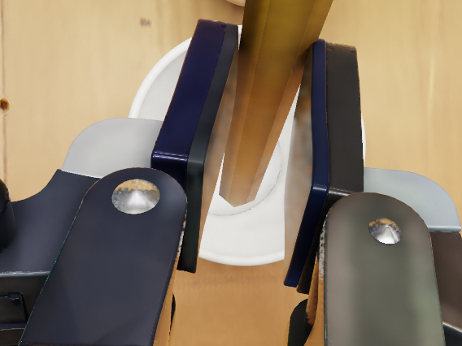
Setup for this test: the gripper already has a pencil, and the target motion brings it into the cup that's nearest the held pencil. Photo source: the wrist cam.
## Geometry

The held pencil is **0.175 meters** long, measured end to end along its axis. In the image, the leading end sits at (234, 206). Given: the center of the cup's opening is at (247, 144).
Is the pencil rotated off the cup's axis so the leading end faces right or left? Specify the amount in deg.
2.3° right

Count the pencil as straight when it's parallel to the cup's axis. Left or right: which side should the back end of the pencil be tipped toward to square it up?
Right

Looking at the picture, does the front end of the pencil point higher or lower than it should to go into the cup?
lower

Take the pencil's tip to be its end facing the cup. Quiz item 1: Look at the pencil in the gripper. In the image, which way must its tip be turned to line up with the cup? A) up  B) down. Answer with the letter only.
A

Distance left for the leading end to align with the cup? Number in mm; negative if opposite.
-5

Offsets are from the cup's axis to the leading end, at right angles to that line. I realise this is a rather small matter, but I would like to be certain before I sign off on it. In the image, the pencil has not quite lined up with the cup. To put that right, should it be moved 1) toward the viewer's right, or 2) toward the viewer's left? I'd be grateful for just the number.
1

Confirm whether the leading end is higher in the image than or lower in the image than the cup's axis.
lower

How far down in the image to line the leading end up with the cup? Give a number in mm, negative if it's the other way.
-23
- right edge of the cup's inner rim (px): (359, 145)
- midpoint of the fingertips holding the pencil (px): (269, 82)
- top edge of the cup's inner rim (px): (246, 32)
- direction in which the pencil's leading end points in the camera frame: [-0.02, 0.29, 0.96]
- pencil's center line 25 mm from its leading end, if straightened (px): (241, 208)
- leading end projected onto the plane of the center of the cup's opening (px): (233, 206)
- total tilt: 13.7°
